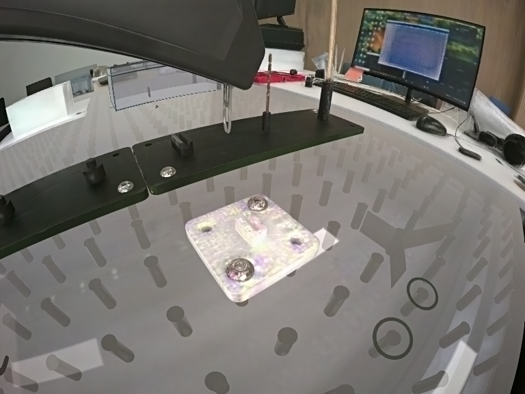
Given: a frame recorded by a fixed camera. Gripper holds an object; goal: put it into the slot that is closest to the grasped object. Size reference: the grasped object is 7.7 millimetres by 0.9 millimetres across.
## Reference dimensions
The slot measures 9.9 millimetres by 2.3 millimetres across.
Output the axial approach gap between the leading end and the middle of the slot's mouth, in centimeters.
3.2 cm
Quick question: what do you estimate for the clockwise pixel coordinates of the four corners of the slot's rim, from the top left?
(240, 215), (245, 213), (261, 228), (255, 231)
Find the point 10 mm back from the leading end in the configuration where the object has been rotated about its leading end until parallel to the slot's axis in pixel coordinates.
(226, 99)
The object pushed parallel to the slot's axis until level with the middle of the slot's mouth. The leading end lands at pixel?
(229, 216)
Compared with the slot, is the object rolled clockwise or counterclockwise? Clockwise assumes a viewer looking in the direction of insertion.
clockwise
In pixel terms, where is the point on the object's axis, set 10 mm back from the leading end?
(227, 99)
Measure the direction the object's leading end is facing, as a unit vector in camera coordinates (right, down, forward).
[-0.07, 0.81, 0.58]
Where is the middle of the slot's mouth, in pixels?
(250, 221)
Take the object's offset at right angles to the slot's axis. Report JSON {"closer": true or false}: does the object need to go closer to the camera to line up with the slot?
{"closer": true}
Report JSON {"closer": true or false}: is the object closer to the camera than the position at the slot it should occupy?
{"closer": false}
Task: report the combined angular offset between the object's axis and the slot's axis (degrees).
2°
